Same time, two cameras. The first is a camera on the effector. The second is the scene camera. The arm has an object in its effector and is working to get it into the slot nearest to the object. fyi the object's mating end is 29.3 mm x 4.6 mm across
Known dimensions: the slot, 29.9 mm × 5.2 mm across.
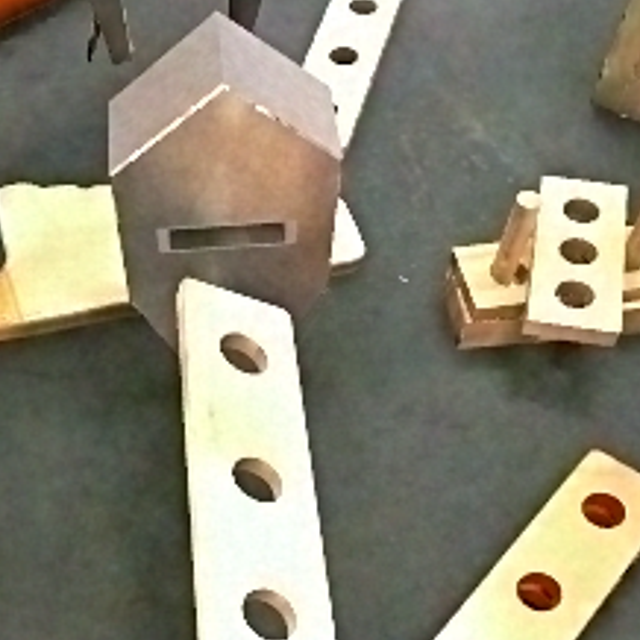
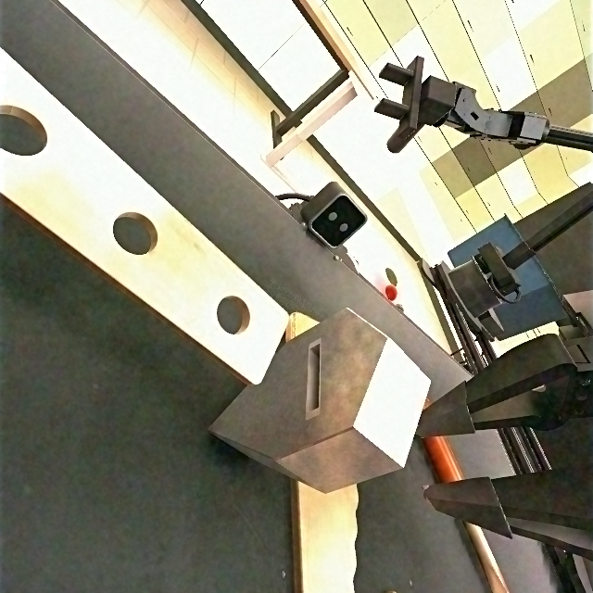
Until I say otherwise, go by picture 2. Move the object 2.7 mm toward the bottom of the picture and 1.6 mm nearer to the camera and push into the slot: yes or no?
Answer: No. That move goes the wrong way. Turn the object 23° anticlockwise, as seen from its back end. Move the object 2.7 mm toward the top of the picture and 1.6 mm nearer to the camera. Then slide it straight in.
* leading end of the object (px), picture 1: [233, 301]
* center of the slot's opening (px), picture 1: [227, 236]
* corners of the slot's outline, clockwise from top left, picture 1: [168, 230], [286, 221], [285, 242], [170, 250]
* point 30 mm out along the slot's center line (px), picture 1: [234, 322]
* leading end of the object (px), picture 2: [272, 350]
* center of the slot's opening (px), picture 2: [313, 375]
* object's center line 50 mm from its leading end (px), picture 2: [155, 253]
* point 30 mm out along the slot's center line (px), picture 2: [256, 326]
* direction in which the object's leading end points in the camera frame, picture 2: [0.64, 0.62, 0.45]
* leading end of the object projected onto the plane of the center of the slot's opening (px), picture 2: [307, 379]
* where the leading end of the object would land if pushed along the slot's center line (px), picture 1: [229, 248]
